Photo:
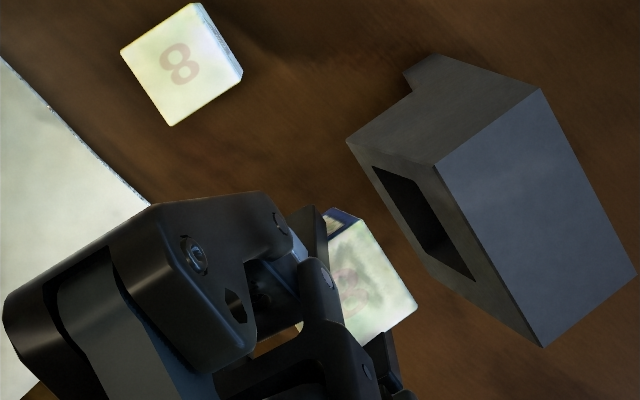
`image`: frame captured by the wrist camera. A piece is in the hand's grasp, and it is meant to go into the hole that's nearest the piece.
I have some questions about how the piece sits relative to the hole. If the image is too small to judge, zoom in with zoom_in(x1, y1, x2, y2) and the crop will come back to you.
zoom_in(290, 60, 550, 320)
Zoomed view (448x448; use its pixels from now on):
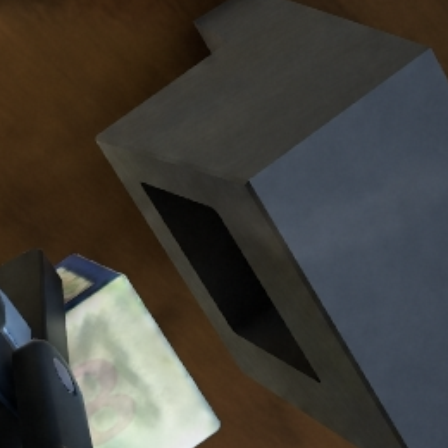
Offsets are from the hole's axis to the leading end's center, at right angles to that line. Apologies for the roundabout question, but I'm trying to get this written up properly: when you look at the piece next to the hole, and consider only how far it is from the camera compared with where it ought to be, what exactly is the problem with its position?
It's too close to the camera
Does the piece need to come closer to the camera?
No.
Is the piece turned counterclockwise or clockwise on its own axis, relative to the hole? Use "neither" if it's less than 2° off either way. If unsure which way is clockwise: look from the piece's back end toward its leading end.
counterclockwise
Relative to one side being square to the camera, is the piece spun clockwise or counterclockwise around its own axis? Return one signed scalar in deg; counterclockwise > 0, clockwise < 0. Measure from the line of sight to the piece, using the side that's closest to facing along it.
-18
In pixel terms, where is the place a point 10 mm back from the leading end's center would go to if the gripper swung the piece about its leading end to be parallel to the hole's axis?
(97, 369)
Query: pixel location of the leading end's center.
(145, 334)
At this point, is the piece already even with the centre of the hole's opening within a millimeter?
no
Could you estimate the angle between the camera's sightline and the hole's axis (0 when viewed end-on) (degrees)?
77
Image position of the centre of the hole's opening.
(225, 276)
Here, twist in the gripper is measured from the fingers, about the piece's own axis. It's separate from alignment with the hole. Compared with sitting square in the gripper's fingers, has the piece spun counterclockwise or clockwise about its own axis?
counterclockwise
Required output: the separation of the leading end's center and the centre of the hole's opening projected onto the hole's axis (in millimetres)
17.4
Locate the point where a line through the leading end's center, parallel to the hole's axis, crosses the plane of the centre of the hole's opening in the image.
(228, 272)
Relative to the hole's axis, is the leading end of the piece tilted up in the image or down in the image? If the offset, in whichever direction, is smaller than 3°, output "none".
none
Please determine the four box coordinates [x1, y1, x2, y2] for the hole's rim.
[138, 180, 322, 384]
